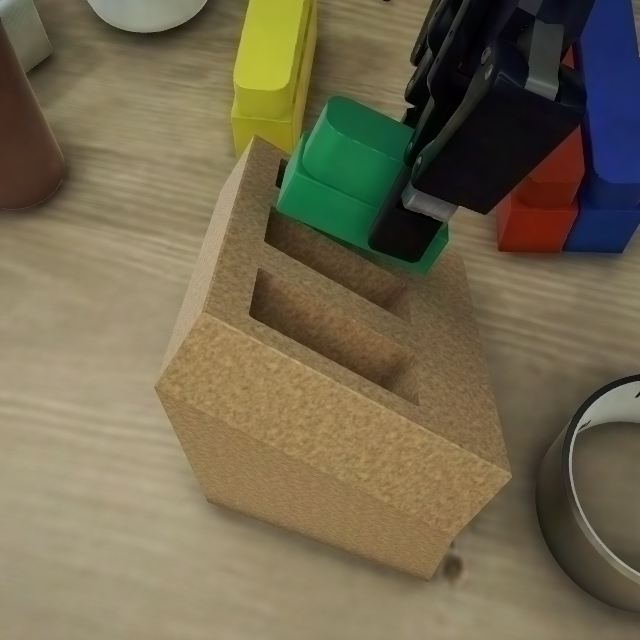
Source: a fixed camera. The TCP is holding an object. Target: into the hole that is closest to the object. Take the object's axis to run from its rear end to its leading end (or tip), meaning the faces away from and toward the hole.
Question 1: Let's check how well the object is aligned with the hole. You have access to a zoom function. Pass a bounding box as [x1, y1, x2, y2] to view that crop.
[180, 90, 450, 360]
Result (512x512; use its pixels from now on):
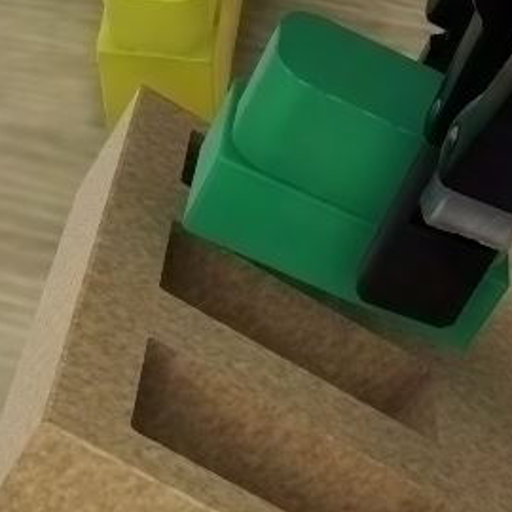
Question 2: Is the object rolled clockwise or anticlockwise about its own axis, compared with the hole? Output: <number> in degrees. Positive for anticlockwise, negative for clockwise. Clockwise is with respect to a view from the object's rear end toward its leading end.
2
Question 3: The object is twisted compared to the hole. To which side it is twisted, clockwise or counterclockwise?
Counterclockwise
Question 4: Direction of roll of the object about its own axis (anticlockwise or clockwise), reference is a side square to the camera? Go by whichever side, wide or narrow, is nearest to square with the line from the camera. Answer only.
anticlockwise
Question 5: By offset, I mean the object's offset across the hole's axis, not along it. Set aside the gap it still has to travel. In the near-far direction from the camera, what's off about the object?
It's too far from the camera.
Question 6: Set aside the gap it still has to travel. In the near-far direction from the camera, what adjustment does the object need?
Move it nearer the camera.
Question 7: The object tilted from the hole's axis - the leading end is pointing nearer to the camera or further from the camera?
further
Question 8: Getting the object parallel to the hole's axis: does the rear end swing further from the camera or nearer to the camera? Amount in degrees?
12° further
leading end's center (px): x=331, y=247
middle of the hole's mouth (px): x=303, y=329
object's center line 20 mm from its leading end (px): x=375, y=173
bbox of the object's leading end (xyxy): [180, 144, 466, 353]
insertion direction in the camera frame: [-0.52, 0.72, 0.45]
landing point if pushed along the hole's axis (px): x=300, y=291
